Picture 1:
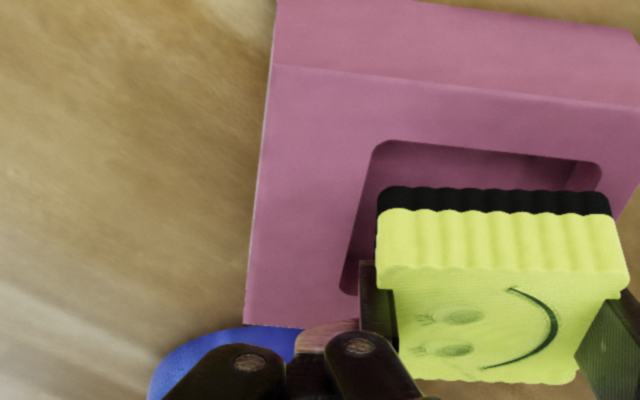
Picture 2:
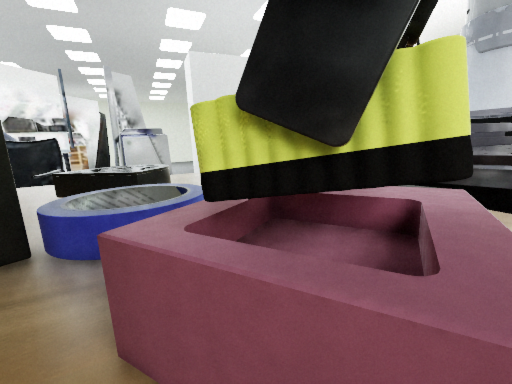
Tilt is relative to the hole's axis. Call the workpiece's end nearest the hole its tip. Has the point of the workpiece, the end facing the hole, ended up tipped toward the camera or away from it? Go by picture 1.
Toward the camera
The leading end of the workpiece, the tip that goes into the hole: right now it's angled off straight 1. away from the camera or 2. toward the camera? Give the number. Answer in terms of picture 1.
2
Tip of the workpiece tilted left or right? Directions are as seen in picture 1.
Right
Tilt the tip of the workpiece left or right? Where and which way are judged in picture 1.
Left
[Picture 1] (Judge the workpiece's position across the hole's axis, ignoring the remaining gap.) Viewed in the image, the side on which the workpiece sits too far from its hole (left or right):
Right
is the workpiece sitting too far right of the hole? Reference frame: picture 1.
yes
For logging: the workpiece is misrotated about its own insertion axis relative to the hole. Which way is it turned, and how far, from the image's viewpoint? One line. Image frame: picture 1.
counterclockwise 9.0 degrees
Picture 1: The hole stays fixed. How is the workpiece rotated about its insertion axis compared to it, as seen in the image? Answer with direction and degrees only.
counterclockwise 9.0 degrees
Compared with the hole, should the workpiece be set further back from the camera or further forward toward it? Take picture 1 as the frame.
Further back
